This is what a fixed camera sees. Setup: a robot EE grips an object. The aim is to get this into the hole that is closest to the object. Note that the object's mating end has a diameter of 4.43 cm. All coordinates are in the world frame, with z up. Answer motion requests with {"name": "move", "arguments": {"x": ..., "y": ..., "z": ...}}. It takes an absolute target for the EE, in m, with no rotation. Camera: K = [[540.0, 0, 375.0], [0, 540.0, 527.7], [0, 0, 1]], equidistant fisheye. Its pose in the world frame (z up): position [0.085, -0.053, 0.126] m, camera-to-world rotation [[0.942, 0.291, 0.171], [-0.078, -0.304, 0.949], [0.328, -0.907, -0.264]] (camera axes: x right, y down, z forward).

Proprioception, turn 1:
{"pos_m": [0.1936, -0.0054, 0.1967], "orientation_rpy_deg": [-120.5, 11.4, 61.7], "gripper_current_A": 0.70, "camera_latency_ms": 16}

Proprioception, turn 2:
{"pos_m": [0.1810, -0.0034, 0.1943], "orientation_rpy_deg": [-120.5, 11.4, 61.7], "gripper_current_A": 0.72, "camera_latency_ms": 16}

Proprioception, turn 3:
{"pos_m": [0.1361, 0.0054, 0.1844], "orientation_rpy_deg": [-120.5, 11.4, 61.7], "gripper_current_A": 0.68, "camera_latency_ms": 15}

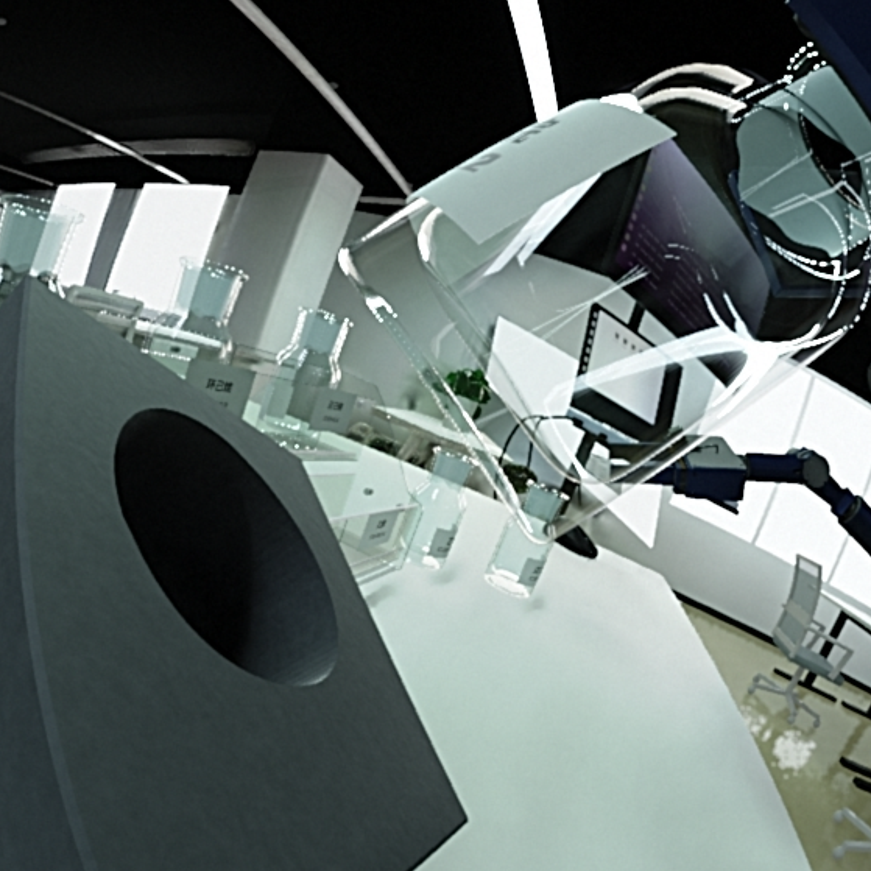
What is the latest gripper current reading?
0.68 A
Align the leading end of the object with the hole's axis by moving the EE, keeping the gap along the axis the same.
{"name": "move", "arguments": {"x": 0.1375, "y": 0.0103, "z": 0.1842}}
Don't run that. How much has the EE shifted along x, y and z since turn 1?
[-0.0575, 0.0108, -0.0123]
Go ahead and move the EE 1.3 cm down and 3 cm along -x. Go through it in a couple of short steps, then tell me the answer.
Now at [0.1361, 0.0054, 0.1844]
Move by [-0.0300, 0.0000, -0.0130]
x: 0.1361 - 0.0300 = 0.1061
y: 0.0054 + 0.0000 = 0.0054
z: 0.1844 - 0.0130 = 0.1714
Answer: {"name": "move", "arguments": {"x": 0.1061, "y": 0.0054, "z": 0.1714}}
